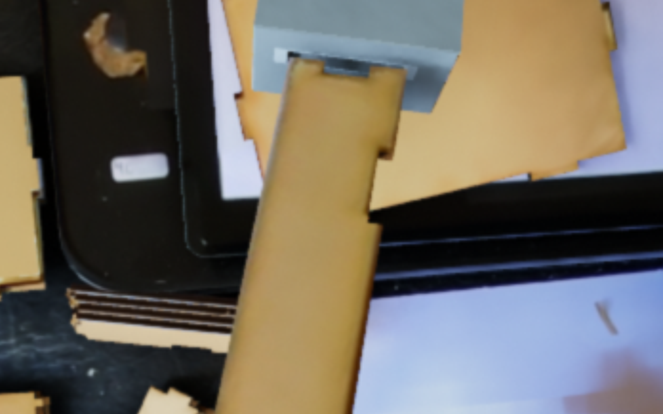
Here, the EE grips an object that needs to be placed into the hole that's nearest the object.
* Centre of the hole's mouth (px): [344, 64]
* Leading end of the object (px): [347, 67]
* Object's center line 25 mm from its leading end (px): [328, 170]
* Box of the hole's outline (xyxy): [286, 50, 404, 77]
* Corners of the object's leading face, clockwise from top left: [289, 57], [407, 69], [405, 78], [289, 66]
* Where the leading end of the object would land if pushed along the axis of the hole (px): [349, 53]
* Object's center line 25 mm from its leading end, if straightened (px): [335, 169]
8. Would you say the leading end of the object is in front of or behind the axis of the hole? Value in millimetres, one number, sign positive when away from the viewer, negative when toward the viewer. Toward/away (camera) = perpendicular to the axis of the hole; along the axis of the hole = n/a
-3.4
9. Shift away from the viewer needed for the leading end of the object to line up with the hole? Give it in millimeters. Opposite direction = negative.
3.4
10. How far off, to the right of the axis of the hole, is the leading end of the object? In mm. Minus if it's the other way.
0.7
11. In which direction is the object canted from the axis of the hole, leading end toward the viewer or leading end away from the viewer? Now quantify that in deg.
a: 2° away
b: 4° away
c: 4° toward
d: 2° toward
d
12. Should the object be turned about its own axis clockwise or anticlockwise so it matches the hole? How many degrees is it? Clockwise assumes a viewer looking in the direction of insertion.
6° clockwise
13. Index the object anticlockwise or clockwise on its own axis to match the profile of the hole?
Clockwise
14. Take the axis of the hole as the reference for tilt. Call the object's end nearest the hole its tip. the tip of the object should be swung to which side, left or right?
left
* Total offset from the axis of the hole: 3.5 mm
